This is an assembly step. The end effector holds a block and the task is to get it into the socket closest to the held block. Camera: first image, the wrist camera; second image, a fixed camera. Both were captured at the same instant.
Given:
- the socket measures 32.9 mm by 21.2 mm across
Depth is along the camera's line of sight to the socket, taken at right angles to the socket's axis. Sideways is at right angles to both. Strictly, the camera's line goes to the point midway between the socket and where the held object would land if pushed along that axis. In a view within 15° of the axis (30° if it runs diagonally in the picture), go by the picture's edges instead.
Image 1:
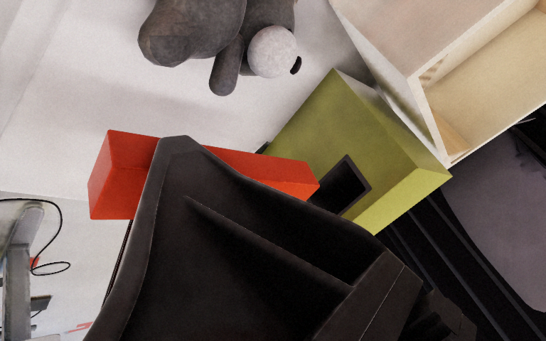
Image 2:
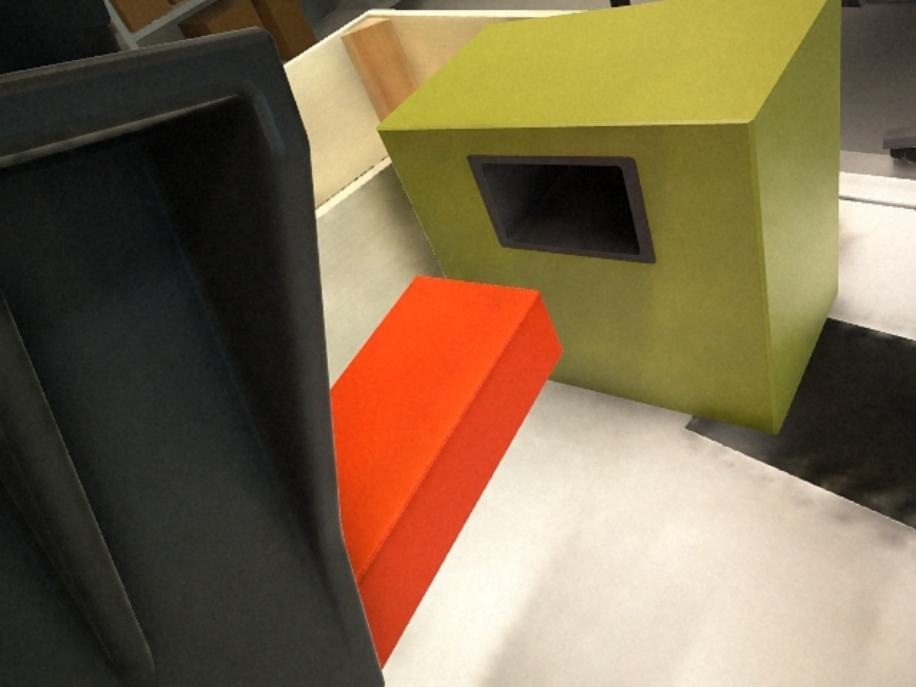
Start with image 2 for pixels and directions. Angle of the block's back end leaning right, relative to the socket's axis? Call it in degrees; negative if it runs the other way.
3

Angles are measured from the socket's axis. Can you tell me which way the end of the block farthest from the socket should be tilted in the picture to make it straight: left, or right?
Left

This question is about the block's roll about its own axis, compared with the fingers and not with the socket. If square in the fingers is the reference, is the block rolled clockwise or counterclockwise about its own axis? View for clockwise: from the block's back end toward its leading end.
clockwise

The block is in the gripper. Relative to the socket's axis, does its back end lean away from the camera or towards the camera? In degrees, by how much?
0°

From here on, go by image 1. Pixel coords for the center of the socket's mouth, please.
[335, 192]

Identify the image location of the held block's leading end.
[297, 190]

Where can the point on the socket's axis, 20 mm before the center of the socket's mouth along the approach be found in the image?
[313, 191]

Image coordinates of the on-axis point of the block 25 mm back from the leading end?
[258, 187]

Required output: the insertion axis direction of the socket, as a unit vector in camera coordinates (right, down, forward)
[0.71, 0.09, 0.70]

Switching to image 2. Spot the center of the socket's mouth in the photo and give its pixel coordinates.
[558, 208]

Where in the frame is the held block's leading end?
[488, 311]

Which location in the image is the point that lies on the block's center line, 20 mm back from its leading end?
[434, 393]

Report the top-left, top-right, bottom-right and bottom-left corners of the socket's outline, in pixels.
[479, 163], [621, 165], [641, 255], [509, 241]

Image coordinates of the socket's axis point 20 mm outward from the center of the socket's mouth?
[510, 270]

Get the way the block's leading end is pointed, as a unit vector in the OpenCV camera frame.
[0.49, -0.73, 0.47]

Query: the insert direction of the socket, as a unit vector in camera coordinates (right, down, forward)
[0.54, -0.70, 0.48]

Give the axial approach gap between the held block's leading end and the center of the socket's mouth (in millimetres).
30.8

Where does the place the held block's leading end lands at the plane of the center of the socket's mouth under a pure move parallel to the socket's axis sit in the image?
[565, 211]

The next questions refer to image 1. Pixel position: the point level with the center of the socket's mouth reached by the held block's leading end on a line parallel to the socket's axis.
[332, 193]

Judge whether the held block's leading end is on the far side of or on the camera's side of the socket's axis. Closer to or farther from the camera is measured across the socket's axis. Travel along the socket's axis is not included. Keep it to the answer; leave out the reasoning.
far side

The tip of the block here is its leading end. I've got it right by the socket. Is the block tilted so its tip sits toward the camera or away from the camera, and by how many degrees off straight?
Tip toward the camera, 3°

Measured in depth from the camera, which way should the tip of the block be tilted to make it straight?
Away from the camera
